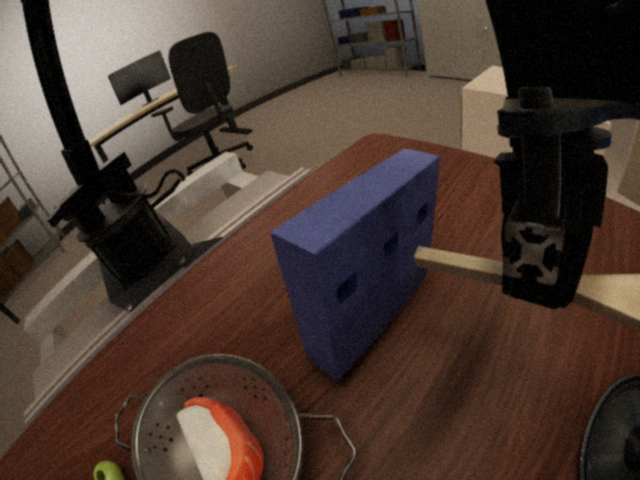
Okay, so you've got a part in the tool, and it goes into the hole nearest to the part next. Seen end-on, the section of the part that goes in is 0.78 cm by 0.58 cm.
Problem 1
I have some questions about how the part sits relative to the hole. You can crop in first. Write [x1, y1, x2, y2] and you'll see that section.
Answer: [370, 190, 490, 310]
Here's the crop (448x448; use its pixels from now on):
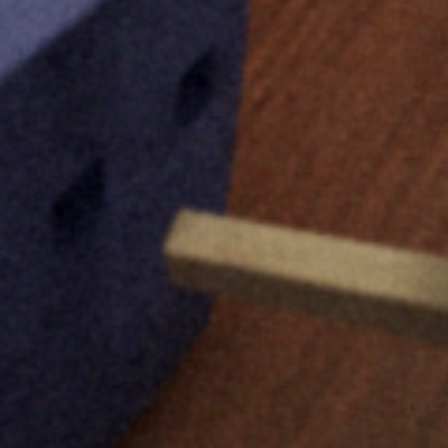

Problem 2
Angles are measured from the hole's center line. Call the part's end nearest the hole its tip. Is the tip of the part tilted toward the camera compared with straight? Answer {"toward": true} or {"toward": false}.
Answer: {"toward": false}
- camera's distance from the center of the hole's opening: 13.3 cm
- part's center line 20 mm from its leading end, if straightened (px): (324, 308)
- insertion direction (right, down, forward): [-0.73, -0.33, 0.60]
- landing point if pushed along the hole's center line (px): (79, 208)
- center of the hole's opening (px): (79, 208)
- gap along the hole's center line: 13 mm

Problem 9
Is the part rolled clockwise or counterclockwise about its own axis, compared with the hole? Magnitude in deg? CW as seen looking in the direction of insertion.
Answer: 8 degrees counterclockwise

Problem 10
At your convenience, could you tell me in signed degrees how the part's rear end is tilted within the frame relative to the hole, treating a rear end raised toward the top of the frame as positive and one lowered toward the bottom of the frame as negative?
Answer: +10°
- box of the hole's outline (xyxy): [52, 149, 106, 269]
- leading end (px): (170, 245)
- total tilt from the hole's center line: 14 degrees
